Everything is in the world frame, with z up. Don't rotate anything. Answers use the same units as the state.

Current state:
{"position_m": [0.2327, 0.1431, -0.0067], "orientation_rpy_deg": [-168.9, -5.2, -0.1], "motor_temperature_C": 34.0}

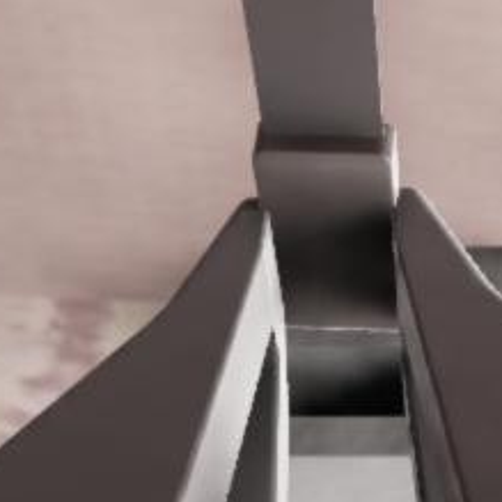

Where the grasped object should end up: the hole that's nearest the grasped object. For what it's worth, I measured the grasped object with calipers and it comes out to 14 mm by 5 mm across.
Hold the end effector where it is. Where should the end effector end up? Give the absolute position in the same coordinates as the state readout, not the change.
[0.2327, 0.1431, -0.0067]
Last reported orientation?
[-168.9, -5.2, -0.1]
